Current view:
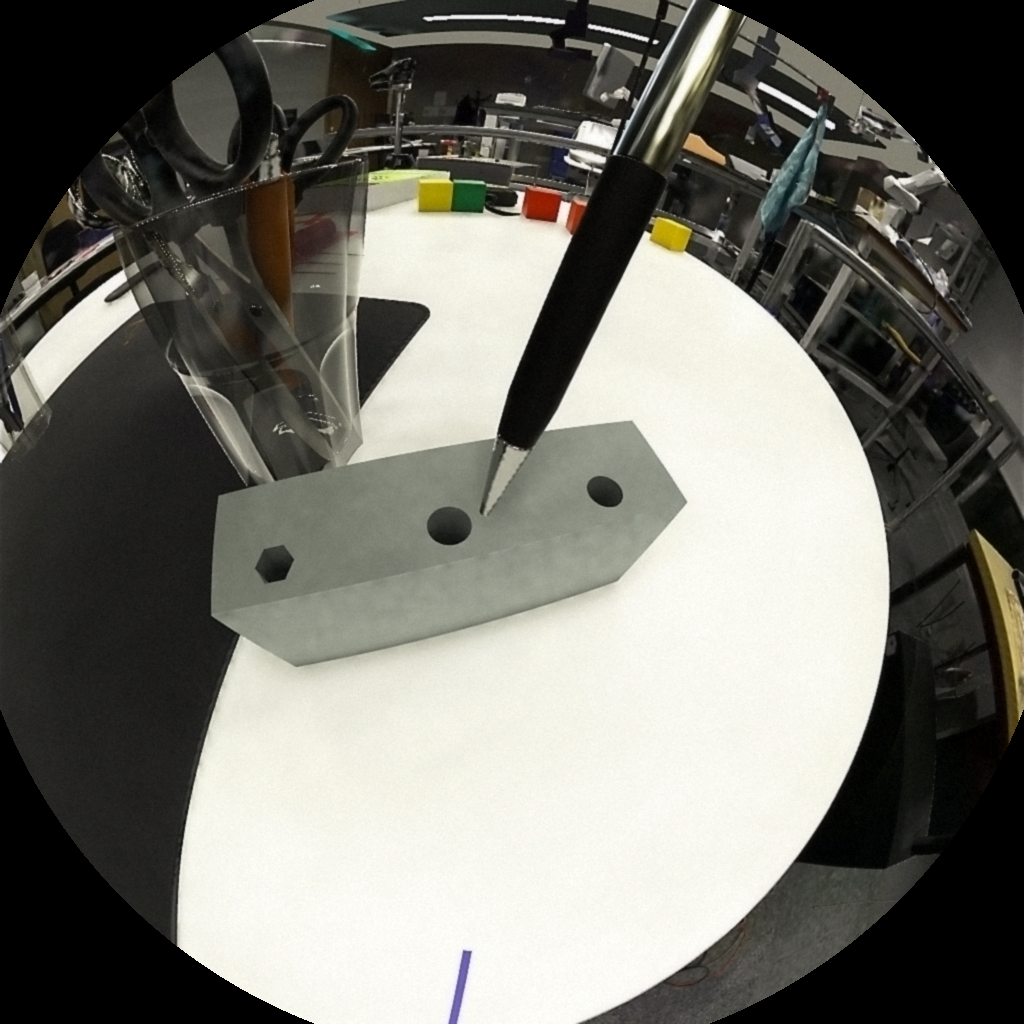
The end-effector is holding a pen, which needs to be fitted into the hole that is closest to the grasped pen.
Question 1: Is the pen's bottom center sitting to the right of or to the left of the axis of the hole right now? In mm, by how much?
7.3 mm right
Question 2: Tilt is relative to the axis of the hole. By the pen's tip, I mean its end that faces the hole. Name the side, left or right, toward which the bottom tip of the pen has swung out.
left
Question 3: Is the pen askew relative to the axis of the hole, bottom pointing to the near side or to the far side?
Near side
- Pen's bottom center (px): (484, 512)
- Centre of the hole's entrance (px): (449, 525)
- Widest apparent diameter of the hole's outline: 45 px
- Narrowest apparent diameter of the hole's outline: 38 px
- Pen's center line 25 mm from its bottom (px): (527, 413)
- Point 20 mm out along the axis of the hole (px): (450, 466)
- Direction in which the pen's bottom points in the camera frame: [-0.33, 0.67, 0.67]
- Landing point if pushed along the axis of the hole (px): (481, 529)
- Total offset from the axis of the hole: 7.3 mm
